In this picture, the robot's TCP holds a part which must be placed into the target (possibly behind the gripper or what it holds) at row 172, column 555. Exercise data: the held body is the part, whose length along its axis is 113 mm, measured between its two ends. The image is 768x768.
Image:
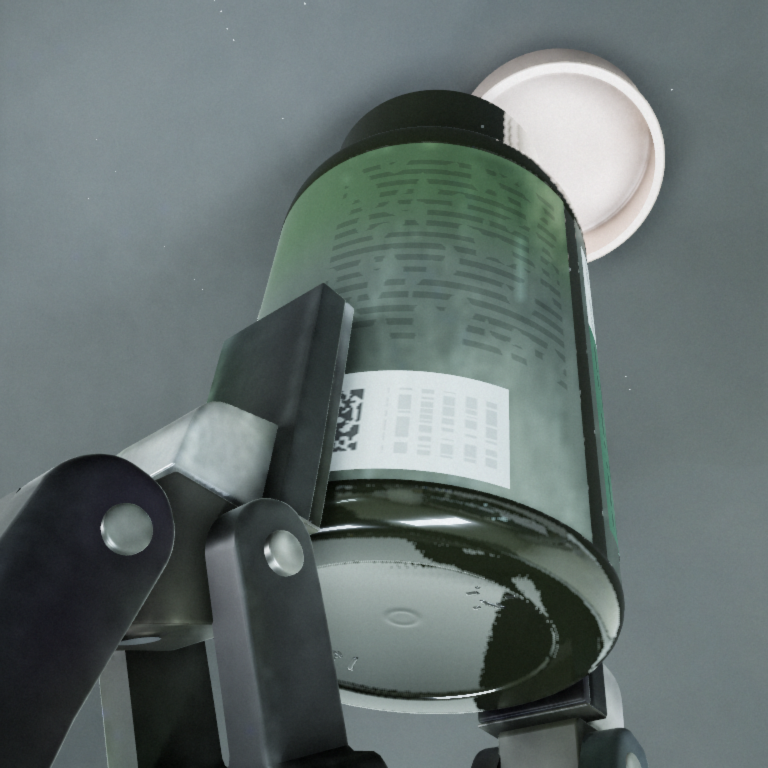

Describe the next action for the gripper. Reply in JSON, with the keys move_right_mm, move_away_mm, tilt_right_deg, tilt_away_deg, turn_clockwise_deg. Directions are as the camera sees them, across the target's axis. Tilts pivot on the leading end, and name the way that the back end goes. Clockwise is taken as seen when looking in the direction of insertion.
{"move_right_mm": 28.4, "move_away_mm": 7.0, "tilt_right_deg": 2, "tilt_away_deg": -14, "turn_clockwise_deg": 0}
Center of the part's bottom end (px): (437, 183)
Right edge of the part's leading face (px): (541, 176)
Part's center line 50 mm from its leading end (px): (425, 334)
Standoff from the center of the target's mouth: 19.6 mm
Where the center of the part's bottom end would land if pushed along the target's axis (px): (440, 155)
